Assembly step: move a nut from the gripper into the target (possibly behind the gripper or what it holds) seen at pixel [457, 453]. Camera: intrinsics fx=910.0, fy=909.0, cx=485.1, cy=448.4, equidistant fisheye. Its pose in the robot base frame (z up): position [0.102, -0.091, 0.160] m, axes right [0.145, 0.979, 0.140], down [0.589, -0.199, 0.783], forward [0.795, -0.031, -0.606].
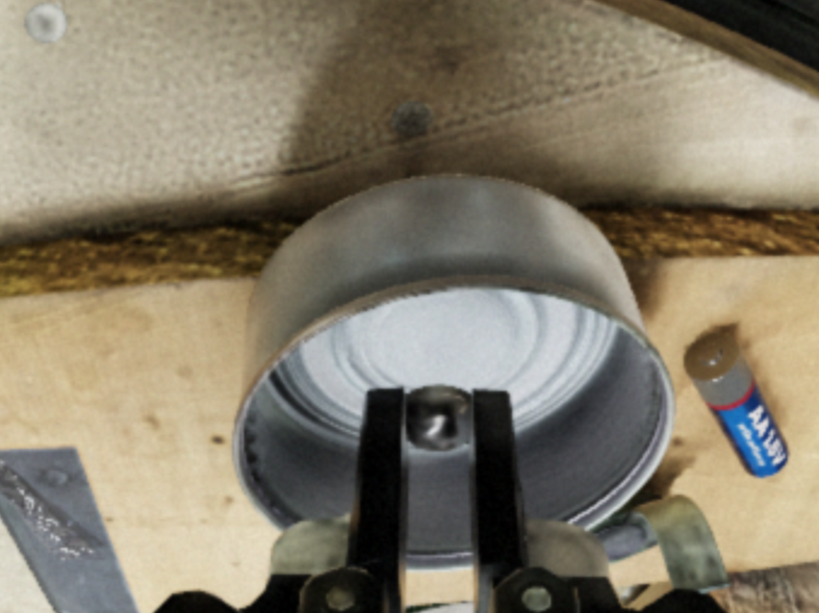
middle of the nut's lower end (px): [438, 412]
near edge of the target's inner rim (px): [435, 293]
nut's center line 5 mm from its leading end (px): [438, 434]
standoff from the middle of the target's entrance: 5.1 mm
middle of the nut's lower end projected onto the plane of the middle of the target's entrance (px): [435, 390]
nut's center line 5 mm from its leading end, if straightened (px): [441, 435]
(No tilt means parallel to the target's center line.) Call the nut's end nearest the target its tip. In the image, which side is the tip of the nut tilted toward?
Right
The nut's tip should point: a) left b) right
a
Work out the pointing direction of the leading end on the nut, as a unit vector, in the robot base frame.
[0.05, 0.11, -0.99]
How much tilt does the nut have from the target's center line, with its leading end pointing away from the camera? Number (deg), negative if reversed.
2
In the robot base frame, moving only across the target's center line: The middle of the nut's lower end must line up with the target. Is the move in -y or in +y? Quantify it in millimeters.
+y, 0.7 mm
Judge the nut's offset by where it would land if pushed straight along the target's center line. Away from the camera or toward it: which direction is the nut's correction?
Away from the camera.
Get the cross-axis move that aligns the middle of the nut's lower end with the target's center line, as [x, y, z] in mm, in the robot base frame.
[19.0, 0.7, 0.0]
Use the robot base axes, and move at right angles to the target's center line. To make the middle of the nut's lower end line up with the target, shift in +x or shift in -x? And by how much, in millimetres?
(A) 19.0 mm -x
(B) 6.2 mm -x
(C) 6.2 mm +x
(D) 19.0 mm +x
D
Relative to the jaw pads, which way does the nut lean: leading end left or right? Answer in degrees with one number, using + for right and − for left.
0
